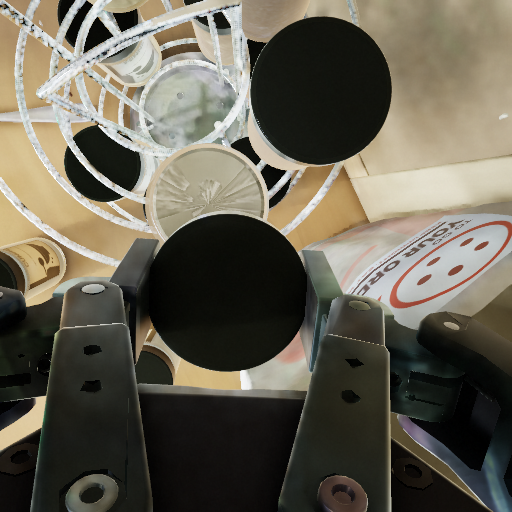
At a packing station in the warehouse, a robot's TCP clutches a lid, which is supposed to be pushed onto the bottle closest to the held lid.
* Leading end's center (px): (228, 285)
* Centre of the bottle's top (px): (208, 204)
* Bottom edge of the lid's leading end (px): (229, 357)
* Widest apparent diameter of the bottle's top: 107 px
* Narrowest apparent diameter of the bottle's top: 104 px
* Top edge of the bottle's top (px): (207, 150)
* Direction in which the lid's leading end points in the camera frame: [-0.05, -0.16, 0.99]
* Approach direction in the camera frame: [-0.04, -0.15, 0.99]
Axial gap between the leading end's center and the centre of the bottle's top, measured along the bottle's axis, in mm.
Unclear from nearly end-on: roughly 16 to 33 mm. A look from the side would settle it.
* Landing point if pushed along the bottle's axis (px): (230, 269)
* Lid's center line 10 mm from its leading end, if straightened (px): (227, 293)
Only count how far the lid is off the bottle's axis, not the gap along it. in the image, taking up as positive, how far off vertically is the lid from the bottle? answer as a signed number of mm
-23.0 mm
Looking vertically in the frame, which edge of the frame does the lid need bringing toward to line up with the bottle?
The top edge
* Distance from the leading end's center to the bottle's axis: 24.2 mm
